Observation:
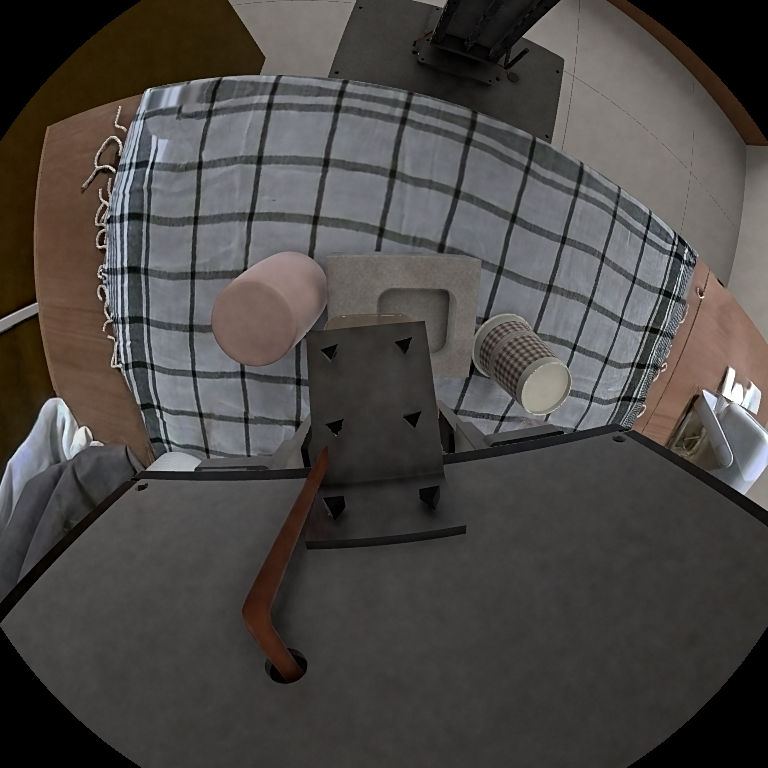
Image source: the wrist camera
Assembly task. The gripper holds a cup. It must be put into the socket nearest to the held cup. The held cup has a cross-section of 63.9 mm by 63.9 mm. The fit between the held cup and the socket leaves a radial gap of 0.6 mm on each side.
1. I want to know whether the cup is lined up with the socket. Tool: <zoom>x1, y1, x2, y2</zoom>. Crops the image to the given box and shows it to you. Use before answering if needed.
<zoom>170, 120, 490, 440</zoom>
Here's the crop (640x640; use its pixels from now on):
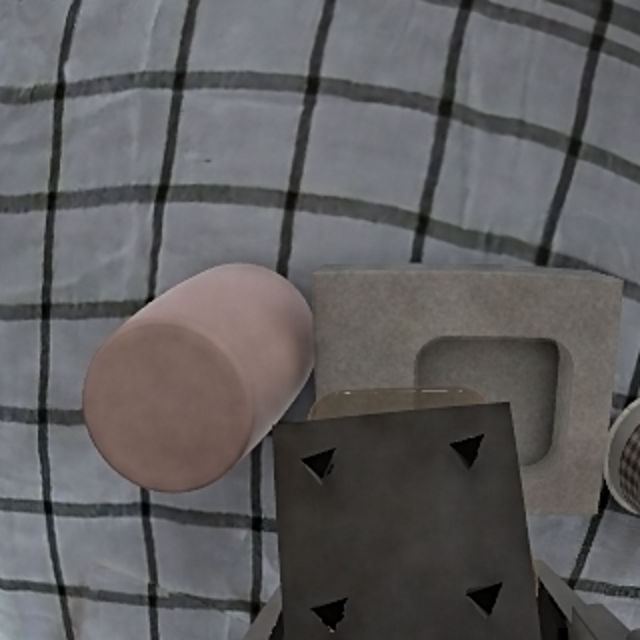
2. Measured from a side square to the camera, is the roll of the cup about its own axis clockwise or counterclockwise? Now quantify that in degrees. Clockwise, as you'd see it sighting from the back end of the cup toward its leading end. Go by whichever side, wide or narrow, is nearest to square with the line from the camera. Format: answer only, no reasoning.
clockwise, 3 degrees
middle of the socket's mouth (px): [493, 414]
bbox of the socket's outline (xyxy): [413, 335, 576, 487]
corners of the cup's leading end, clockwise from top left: [304, 390], [493, 384], [485, 539], [320, 547]
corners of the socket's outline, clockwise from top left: [414, 335], [576, 339], [562, 486], [413, 487]
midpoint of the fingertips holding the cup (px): [412, 596]
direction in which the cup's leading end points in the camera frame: [-0.08, -0.54, 0.84]
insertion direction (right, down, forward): [-0.06, -0.46, 0.88]
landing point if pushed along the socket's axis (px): [399, 437]
